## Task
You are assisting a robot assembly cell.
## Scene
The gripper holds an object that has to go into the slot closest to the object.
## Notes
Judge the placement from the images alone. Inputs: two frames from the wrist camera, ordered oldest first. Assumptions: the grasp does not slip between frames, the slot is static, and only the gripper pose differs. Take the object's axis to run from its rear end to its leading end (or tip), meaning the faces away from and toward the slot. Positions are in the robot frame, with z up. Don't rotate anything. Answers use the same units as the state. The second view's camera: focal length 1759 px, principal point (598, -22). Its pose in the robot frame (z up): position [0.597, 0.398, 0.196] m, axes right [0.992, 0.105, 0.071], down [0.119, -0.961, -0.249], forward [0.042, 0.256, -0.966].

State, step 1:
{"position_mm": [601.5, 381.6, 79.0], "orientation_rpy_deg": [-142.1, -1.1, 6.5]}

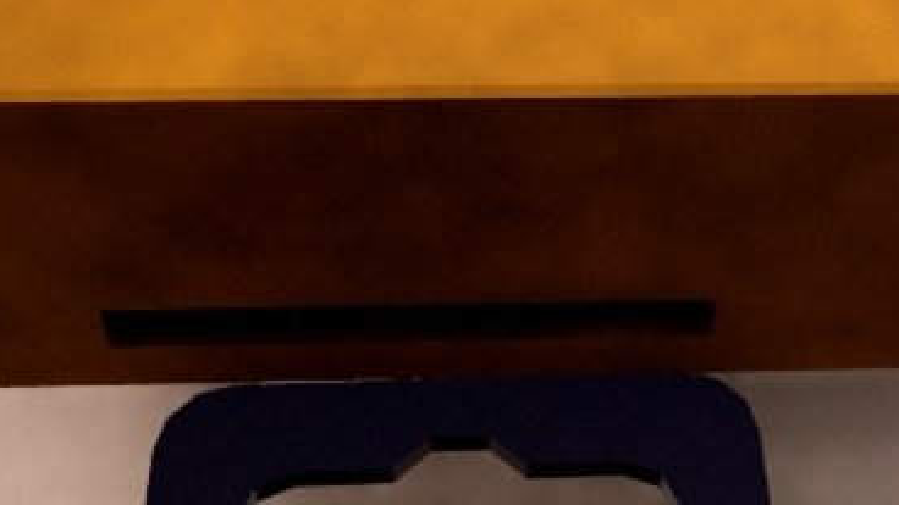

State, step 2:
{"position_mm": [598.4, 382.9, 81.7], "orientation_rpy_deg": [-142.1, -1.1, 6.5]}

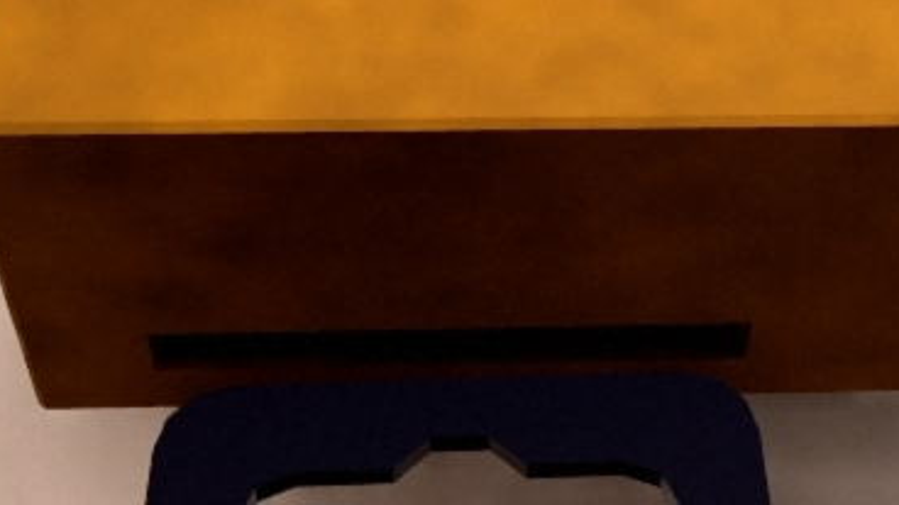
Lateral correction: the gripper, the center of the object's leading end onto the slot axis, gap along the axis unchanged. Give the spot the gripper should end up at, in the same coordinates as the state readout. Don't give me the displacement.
[598.2, 381.1, 78.7]

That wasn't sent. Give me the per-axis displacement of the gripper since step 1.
[-3.1, 1.3, 2.7]

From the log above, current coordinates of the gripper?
[598.4, 382.9, 81.7]

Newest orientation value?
[-142.1, -1.1, 6.5]
